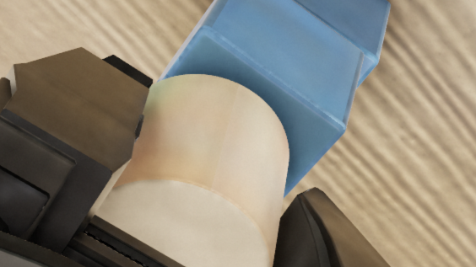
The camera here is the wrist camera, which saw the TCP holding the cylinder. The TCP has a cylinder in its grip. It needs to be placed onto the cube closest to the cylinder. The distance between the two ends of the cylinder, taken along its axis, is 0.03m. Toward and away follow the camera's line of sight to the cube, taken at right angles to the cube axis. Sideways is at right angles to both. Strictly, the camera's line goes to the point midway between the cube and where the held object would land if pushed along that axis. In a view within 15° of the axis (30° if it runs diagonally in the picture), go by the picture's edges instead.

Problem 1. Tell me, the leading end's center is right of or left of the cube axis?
left
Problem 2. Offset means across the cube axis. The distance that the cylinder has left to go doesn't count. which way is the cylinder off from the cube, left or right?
left
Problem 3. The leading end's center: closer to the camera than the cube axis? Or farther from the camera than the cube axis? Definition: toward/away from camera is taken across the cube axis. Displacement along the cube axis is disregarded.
farther
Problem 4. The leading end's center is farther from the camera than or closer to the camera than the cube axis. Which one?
farther
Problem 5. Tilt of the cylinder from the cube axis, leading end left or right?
left
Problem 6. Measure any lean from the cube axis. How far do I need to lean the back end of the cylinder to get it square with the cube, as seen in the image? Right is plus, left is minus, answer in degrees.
-5°
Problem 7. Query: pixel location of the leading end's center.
[203, 148]
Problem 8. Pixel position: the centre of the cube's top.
[228, 136]
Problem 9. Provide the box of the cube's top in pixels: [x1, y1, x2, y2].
[116, 23, 350, 234]
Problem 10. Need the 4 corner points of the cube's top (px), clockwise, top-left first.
[202, 23], [350, 130], [252, 234], [116, 141]
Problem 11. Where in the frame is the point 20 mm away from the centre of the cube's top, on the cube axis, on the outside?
[198, 202]
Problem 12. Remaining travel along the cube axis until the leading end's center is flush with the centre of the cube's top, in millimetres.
3.0 mm
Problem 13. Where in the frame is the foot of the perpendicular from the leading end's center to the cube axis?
[224, 145]
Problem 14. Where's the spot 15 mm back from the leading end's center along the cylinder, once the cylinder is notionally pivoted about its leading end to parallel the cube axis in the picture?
[179, 197]
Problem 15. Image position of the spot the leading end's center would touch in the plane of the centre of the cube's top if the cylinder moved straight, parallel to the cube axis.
[208, 139]
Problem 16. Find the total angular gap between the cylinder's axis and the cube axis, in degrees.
5
